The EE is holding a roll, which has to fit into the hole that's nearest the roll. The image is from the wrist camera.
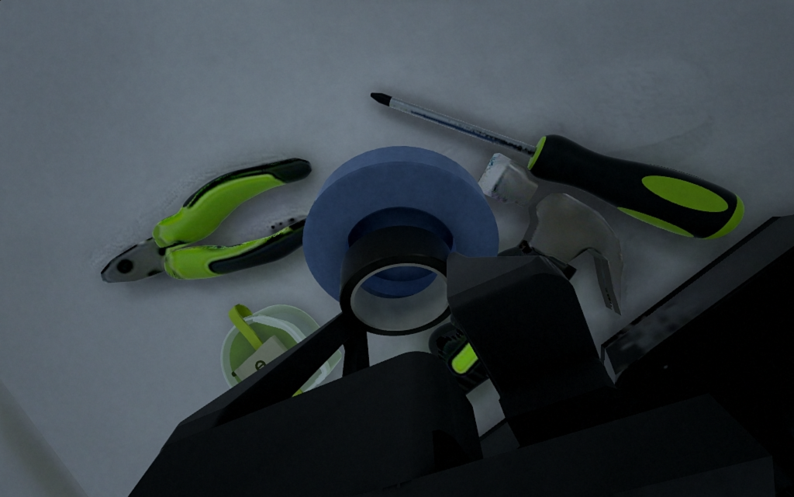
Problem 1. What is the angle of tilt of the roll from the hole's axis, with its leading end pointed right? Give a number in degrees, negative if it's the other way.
-7

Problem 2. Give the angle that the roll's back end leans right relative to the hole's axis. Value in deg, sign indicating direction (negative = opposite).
7

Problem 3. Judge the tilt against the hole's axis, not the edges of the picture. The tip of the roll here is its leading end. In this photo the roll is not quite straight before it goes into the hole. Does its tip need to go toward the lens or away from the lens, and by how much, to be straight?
Away from the lens, 4°

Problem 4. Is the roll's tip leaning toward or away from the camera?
It's leaning toward the camera.

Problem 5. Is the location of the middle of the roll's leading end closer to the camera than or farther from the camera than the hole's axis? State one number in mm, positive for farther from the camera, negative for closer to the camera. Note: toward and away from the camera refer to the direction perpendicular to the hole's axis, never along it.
3.5

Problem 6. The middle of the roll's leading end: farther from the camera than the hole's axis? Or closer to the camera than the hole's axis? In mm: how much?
3.5 mm farther

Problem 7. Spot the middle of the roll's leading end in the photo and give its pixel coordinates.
[397, 270]

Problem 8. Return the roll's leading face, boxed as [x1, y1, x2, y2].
[341, 225, 452, 306]

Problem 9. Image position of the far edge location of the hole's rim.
[399, 295]

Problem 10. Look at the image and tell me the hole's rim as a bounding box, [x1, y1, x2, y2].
[344, 206, 456, 295]

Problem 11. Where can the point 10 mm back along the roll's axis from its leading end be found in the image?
[399, 286]

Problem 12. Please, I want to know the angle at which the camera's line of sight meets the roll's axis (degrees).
45

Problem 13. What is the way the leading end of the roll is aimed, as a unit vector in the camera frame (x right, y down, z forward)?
[-0.10, -0.65, 0.76]

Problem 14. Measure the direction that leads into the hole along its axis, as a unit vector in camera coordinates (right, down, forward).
[0.02, -0.59, 0.81]

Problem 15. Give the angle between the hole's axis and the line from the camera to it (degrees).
38

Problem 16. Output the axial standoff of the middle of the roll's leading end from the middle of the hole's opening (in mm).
6.1

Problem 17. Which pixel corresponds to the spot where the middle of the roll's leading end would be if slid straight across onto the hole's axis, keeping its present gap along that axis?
[400, 264]

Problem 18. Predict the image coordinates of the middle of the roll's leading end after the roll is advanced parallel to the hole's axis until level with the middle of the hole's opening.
[397, 261]
